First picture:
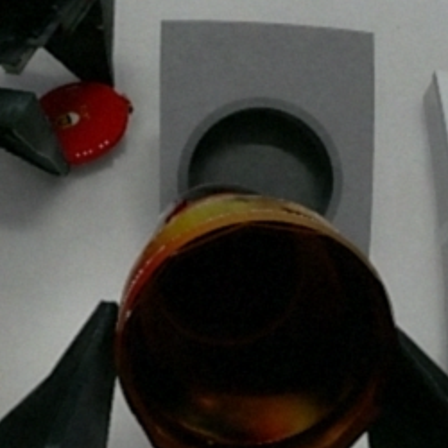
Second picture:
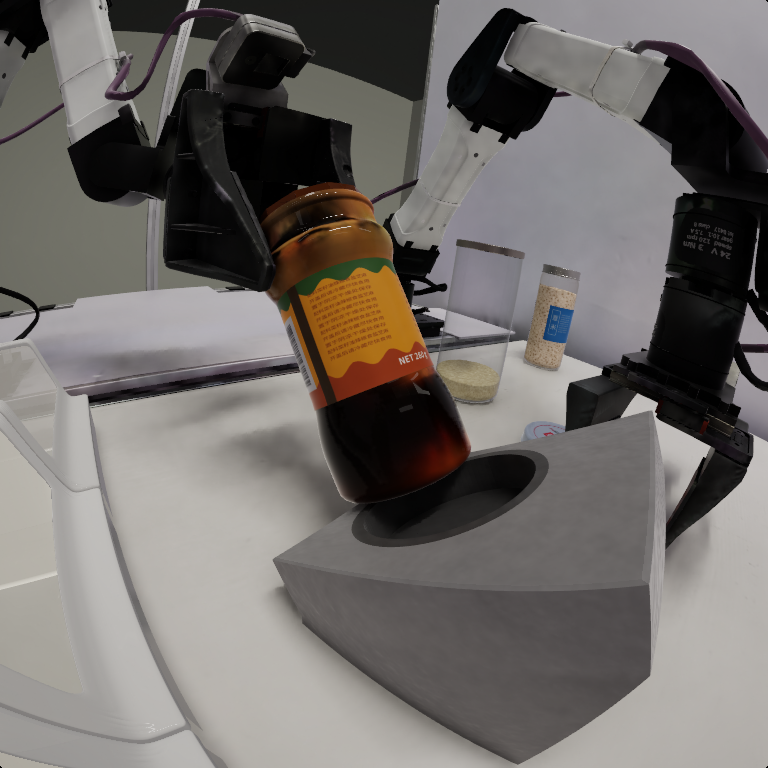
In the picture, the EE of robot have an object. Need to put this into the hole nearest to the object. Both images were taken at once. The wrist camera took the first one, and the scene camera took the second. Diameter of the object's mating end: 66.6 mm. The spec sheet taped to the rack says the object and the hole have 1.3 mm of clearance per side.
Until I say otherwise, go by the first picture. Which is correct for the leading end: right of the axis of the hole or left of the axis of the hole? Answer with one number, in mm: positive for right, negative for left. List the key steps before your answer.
Leading end at (221, 252), hole at (262, 180)
Gap along the axis ≈ 1.8 mm
Pushed straight in, it lands at (220, 252)
Its miss has a component of 40.8 px left
Scale that way ≈ 2.13 px/mm
Offset = 40.8 / 2.13 = 19.2 mm
Answer: -19.2

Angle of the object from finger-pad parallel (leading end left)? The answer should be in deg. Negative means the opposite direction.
1

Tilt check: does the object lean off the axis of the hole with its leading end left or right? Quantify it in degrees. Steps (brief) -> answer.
Leading end at (221, 252)
50 mm back along its center line: (229, 276)
If it were straight, that would be at (230, 273)
The difference has a component of 0.8 px left
At about 2.68 px/mm, that's 0.8 / 2.68 = 0.3 mm
Its back end leans asin(0.3 / 50) = 0° that way
Answer: 0°

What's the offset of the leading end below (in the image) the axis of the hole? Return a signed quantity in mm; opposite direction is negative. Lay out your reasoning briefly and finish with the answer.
Leading end at (221, 252), hole at (262, 180)
Gap along the axis ≈ 1.8 mm
Pushed straight in, it lands at (220, 252)
Its miss has a component of 71.8 px down in the image
Scale that way ≈ 2.12 px/mm
Offset = 71.8 / 2.12 = 33.9 mm
Answer: 33.9

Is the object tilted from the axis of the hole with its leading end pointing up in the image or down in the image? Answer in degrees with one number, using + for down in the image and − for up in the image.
-1

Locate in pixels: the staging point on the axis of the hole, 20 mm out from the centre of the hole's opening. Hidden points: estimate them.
(269, 181)

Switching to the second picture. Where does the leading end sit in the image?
(408, 476)

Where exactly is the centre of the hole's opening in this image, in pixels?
(448, 491)

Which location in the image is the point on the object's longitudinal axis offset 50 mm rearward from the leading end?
(370, 378)

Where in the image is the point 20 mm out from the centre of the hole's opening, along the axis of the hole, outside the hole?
(430, 444)

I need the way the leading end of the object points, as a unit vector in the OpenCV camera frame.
[0.36, 0.93, -0.02]

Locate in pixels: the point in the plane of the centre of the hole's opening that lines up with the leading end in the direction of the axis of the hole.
(409, 479)

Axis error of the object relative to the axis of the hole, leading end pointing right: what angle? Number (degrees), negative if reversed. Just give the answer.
0

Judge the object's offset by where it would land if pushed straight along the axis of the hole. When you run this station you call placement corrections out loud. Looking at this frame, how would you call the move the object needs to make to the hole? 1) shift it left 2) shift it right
2

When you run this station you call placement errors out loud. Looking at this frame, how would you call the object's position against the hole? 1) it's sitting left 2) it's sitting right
1
